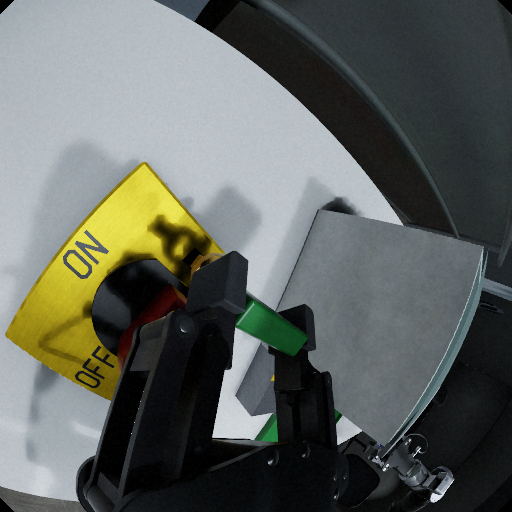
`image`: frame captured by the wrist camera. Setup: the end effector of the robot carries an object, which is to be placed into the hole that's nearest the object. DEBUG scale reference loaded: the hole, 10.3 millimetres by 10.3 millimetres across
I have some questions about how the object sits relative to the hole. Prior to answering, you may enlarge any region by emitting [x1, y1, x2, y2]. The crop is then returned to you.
[140, 210, 240, 310]
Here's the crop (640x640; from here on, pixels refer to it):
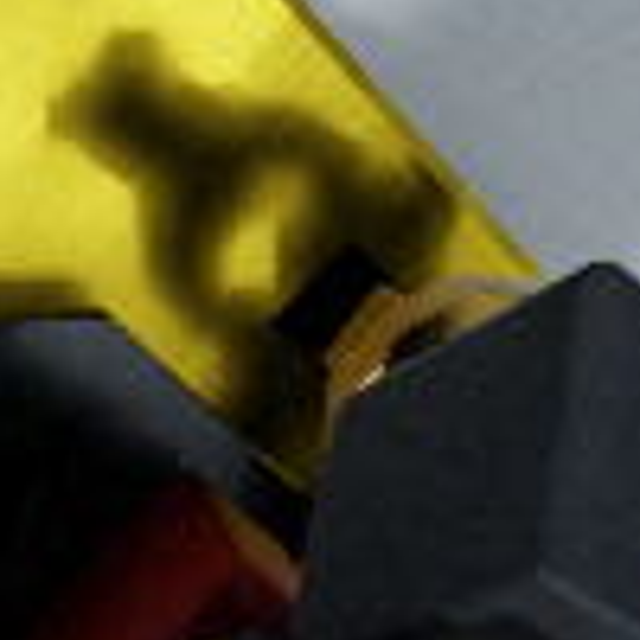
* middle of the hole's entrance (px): (348, 319)
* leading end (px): (377, 341)
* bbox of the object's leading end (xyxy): [317, 281, 436, 400]
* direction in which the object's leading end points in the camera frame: [-0.52, -0.27, 0.81]
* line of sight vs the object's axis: 26°
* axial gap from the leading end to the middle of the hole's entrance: 14.9 mm
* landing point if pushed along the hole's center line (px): (328, 298)

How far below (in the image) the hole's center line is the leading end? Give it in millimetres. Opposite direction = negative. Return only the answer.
-2.6

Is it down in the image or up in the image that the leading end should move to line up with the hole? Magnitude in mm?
down, 2.6 mm

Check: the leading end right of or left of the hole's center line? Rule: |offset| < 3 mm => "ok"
ok

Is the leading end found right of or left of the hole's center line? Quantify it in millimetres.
left, 1.9 mm
